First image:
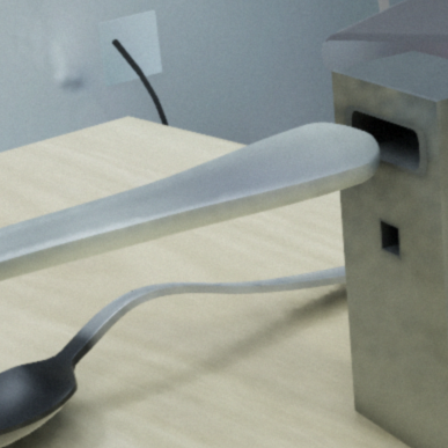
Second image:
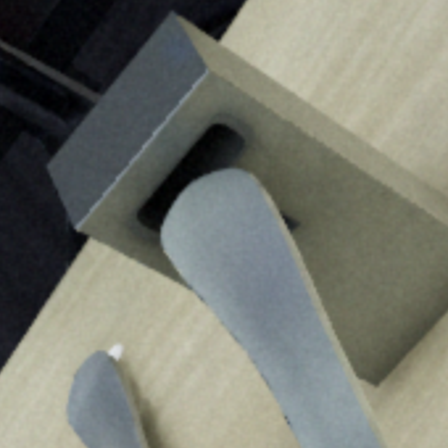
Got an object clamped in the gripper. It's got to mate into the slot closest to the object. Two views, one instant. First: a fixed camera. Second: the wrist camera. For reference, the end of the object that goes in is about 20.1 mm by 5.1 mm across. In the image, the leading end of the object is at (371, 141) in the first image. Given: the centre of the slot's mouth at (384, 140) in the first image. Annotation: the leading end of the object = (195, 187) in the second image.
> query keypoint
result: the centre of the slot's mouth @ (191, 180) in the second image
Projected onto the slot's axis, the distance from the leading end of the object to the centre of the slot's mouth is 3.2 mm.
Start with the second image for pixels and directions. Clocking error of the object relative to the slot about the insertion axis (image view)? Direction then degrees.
CW 14 deg

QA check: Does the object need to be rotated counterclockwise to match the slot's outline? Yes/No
Yes

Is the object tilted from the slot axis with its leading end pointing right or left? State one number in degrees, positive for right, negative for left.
-1

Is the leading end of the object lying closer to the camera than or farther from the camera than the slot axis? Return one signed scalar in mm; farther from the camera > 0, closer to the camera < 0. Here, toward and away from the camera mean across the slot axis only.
-0.6

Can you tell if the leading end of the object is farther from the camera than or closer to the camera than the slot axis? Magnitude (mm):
Closer, 0.6 mm

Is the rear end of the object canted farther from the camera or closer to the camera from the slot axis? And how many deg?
Farther, 3°

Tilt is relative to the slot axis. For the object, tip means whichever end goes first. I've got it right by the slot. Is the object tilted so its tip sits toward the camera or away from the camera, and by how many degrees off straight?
Tip toward the camera, 3°

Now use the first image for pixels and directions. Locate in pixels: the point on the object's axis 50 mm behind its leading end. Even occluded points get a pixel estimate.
(149, 210)

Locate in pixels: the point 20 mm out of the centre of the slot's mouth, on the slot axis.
(300, 162)

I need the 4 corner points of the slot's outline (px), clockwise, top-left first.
(350, 108), (418, 131), (420, 174), (353, 148)

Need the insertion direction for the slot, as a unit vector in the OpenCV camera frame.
[0.89, -0.23, 0.41]

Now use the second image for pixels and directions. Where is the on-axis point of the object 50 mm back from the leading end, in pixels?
(302, 370)

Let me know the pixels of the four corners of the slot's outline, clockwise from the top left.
(215, 118), (251, 141), (168, 239), (131, 219)

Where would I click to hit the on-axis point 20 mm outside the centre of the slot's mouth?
(227, 243)

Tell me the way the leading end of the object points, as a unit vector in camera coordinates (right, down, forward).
[-0.41, -0.63, 0.66]

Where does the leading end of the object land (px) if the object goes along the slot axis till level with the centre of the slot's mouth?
(190, 177)

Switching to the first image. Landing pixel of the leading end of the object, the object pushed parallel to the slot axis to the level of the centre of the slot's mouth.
(385, 138)
